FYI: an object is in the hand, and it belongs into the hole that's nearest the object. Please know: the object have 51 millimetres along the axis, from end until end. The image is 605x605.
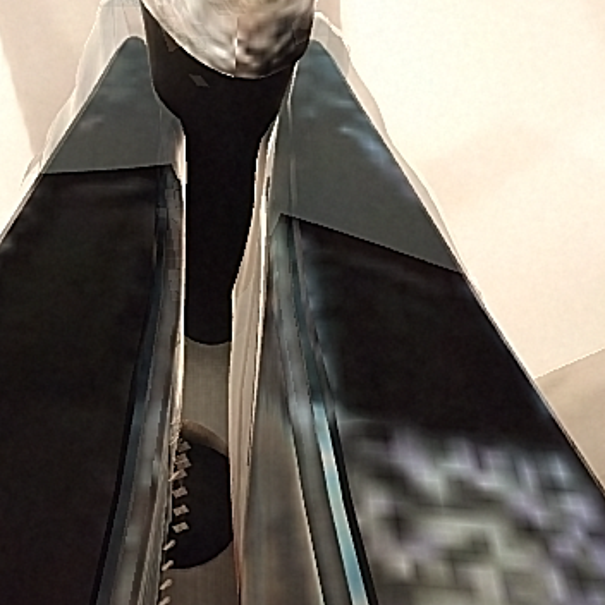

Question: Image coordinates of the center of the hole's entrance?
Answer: (174,491)

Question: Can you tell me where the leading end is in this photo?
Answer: (211,314)

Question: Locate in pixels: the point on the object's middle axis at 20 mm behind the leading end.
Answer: (214,79)

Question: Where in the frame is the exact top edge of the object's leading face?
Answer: (210,282)

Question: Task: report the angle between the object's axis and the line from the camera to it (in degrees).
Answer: 32 degrees

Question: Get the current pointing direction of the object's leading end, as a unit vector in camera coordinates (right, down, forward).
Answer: [0.03, 0.64, 0.77]

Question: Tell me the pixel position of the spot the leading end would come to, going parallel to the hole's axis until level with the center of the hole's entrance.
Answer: (230,380)

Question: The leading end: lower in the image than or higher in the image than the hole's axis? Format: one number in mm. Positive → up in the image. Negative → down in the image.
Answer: 8.0

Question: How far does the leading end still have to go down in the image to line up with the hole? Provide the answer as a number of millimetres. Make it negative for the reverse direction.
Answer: 8.0

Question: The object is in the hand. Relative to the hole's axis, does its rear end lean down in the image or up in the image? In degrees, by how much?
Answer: up, 17 degrees

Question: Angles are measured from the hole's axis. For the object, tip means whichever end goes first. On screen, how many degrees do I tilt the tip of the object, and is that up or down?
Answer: 17°, up

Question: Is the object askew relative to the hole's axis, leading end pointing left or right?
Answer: left

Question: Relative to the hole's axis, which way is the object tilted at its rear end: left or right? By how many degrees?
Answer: right, 5 degrees

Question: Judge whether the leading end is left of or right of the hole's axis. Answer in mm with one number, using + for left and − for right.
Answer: -4.3
